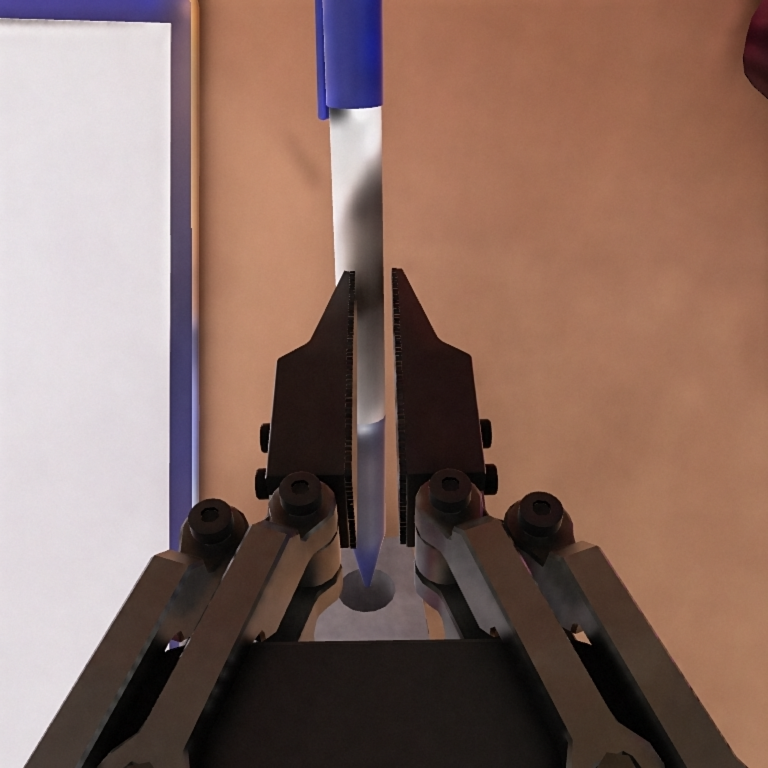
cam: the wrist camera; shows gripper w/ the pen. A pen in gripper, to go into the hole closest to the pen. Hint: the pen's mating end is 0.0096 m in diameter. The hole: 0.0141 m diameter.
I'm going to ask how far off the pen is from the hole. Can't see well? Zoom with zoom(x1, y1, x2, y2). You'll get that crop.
zoom(290, 430, 480, 620)
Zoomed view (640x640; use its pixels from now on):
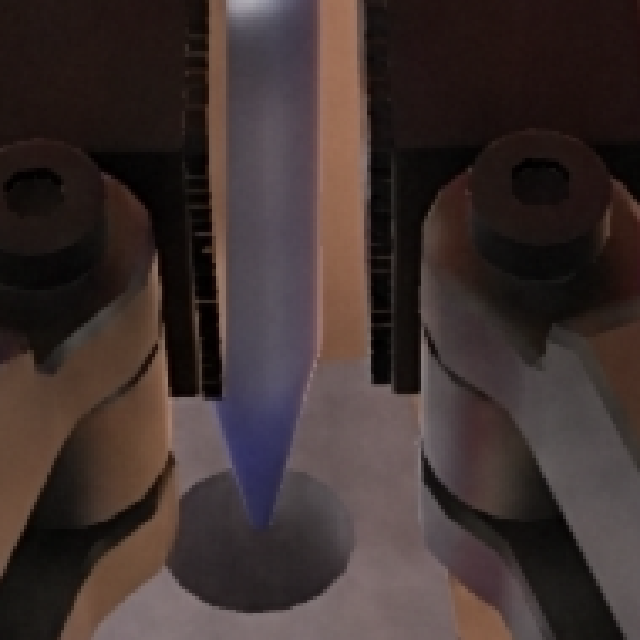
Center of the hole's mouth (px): (257, 537)
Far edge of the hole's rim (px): (255, 464)
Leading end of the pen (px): (261, 523)
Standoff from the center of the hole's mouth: 2 mm

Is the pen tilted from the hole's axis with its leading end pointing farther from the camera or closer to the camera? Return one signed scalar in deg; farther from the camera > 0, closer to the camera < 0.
-9.2

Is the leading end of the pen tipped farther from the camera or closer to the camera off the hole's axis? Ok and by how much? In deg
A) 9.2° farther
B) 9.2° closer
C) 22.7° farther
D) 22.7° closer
B
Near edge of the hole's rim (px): (260, 614)
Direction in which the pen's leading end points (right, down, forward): [0.01, 0.90, 0.44]
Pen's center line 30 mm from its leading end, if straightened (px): (249, 215)
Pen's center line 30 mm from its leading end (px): (252, 172)
